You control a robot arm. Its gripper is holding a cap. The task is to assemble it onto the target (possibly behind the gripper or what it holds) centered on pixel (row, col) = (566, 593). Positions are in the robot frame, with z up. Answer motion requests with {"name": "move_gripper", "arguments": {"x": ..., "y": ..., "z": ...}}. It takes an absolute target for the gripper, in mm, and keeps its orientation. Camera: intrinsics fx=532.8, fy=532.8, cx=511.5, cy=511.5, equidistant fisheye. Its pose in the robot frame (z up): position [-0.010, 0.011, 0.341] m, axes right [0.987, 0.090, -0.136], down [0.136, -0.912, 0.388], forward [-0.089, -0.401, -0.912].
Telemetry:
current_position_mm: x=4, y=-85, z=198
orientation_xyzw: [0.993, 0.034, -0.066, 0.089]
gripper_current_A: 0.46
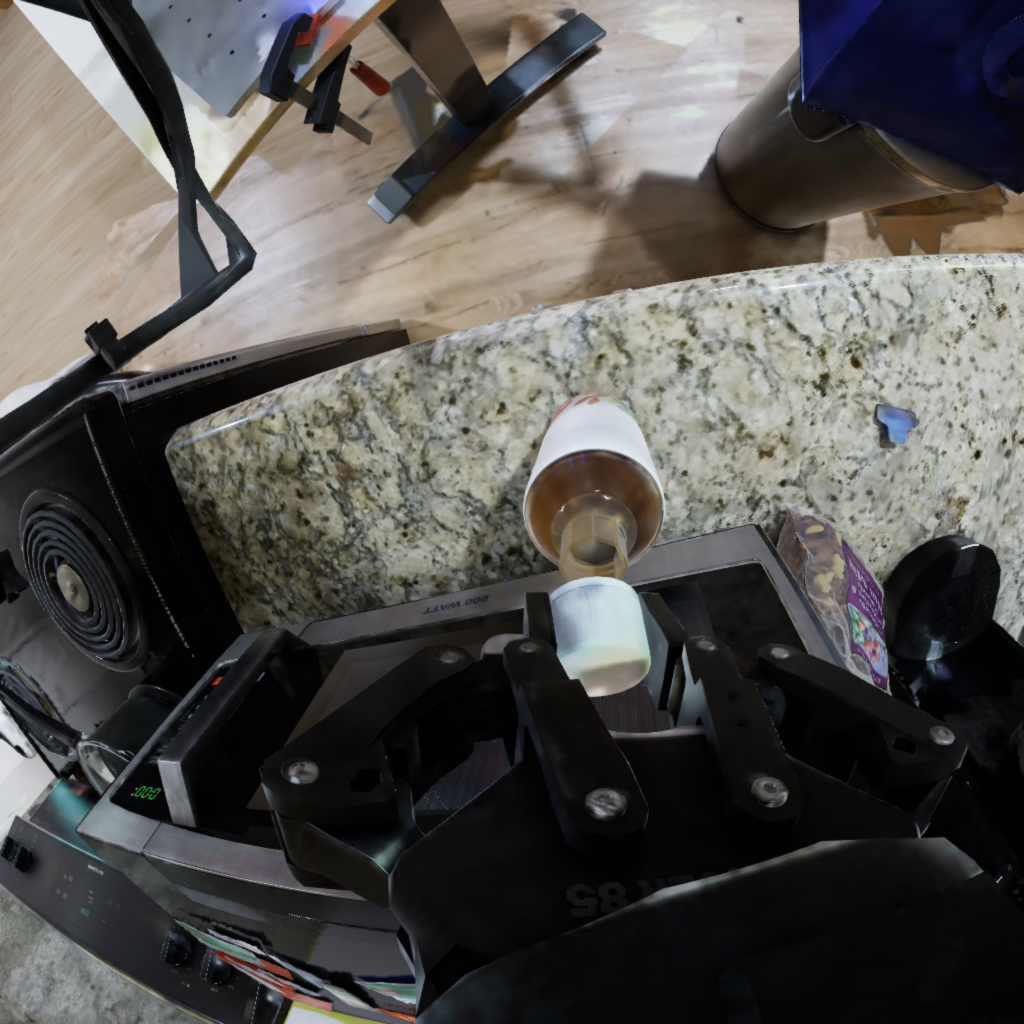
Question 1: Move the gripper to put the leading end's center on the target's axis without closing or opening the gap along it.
{"name": "move_gripper", "arguments": {"x": 4, "y": -85, "z": 198}}
